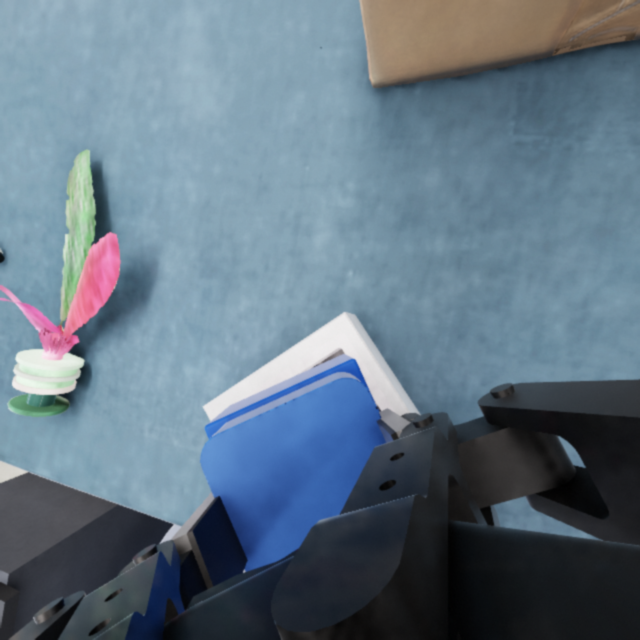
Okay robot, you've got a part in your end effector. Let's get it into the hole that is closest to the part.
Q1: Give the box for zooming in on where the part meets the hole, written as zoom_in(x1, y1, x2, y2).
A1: zoom_in(130, 280, 450, 600)
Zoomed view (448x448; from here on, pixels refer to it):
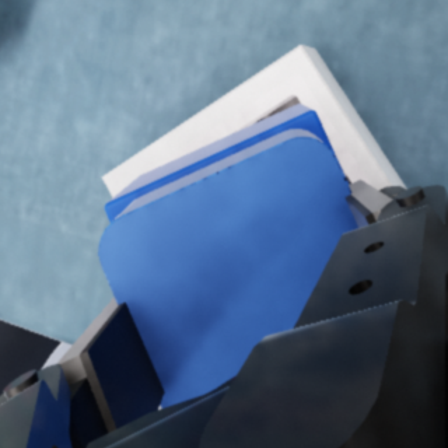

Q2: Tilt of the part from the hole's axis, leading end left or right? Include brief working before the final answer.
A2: Leading end at (256, 222)
50 mm back along its center line: (257, 283)
If it were straight, that would be at (206, 288)
The difference has a component of 49.4 px right
At about 3.88 px/mm, that's 49.4 / 3.88 = 12.7 mm
Its back end leans asin(12.7 / 50) = 15° that way, so its leading end points left
So: Left

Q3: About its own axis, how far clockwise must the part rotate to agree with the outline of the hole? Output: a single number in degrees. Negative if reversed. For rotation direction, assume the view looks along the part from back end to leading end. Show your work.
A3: Across its leading end, its midline runs from (172, 261) to (338, 184)
Matched to the hole, that would run from (179, 274) to (332, 172)
So it's rolled about 9° clockwise
So: -9

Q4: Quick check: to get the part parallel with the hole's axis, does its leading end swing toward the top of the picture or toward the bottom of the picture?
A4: Up

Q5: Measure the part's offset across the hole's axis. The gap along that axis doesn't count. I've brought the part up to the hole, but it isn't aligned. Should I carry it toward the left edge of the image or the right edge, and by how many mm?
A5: The right edge, 1.6 mm

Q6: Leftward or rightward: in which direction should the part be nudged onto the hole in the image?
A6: Rightward
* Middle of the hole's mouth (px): (269, 211)
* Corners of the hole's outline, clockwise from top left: (160, 179), (294, 93), (392, 247), (245, 328)
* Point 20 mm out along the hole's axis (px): (256, 229)
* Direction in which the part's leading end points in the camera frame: [-0.02, 0.06, 1.00]
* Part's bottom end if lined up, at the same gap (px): (260, 224)
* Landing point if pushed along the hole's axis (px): (265, 210)
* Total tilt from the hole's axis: 15°
